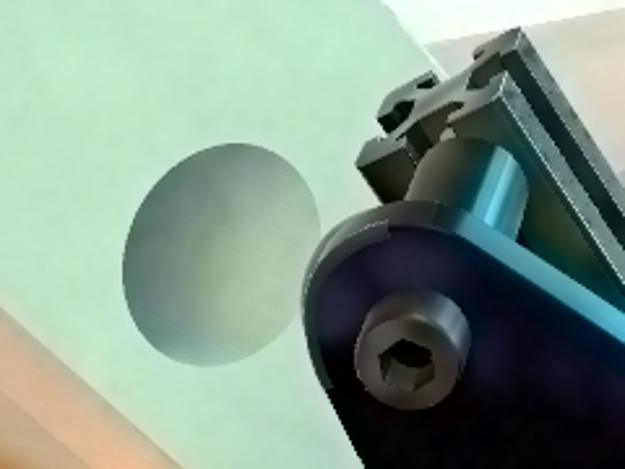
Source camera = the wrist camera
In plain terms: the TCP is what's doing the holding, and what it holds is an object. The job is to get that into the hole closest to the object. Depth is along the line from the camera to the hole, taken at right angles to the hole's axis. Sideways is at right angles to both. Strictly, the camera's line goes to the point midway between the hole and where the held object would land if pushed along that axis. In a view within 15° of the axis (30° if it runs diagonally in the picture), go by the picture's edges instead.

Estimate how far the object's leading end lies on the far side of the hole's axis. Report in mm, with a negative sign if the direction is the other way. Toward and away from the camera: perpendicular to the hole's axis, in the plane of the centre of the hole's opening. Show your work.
Leading end at (353, 296), hole at (224, 255)
Gap along the axis ≈ 20.6 mm
Pushed straight in, it lands at (240, 249)
Its miss has a component of 11.5 px further from the camera
Scale that way ≈ 8.05 px/mm
Offset = 11.5 / 8.05 = 1.4 mm
So: 1.4
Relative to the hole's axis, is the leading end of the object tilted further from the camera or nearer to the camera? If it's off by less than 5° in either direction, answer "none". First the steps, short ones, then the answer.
If it were straight, the object would be seen about 38° from end-on
It's seen about 46° from end-on
Its rear end leans 46 - 38 = 8° further from the camera, so its leading end points nearer to the camera
So: Nearer
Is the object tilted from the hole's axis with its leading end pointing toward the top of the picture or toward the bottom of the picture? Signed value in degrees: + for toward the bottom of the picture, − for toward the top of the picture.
12
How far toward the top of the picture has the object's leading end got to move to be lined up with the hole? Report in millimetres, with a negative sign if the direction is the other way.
-1.2
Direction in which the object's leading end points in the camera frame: [-0.79, -0.02, 0.61]
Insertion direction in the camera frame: [-0.65, -0.18, 0.74]
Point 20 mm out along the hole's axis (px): (333, 302)
